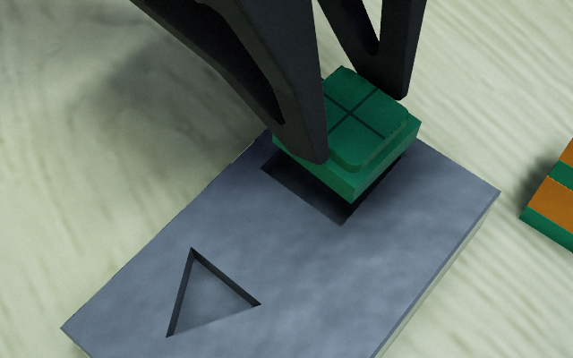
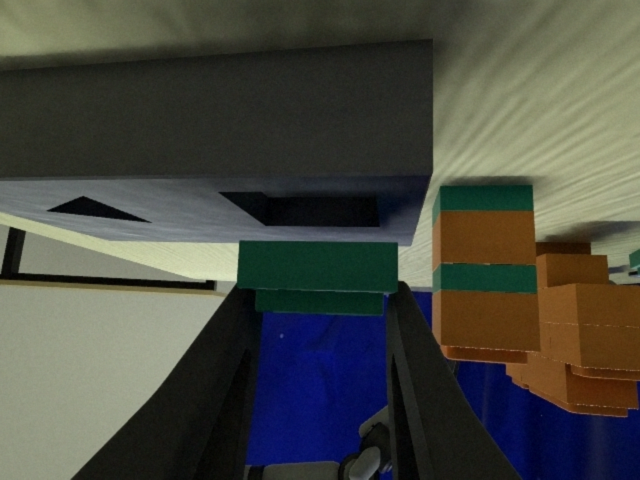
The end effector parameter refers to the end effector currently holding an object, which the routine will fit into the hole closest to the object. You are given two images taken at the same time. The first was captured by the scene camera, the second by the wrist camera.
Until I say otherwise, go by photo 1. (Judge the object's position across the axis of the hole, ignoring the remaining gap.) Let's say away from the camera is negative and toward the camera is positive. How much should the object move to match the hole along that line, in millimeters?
+3 mm
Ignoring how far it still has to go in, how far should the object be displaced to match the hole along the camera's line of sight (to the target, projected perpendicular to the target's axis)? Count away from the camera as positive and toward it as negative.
-3 mm
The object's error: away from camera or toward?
Away from the camera.
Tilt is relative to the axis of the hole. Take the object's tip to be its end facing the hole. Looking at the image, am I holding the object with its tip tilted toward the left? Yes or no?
Yes
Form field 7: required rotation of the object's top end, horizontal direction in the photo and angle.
Left, 2°
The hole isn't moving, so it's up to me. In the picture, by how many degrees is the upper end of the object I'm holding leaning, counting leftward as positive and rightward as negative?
-2°
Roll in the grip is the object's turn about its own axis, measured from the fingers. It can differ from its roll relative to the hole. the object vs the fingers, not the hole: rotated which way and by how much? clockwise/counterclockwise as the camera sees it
counterclockwise, 4°
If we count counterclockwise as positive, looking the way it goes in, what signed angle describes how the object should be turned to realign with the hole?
3°
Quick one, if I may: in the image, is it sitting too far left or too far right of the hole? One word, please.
right
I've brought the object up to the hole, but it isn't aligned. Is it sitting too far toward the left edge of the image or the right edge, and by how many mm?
The right edge, 3 mm
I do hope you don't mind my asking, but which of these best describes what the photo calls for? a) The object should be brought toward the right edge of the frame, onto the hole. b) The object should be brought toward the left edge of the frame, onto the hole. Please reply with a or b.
b
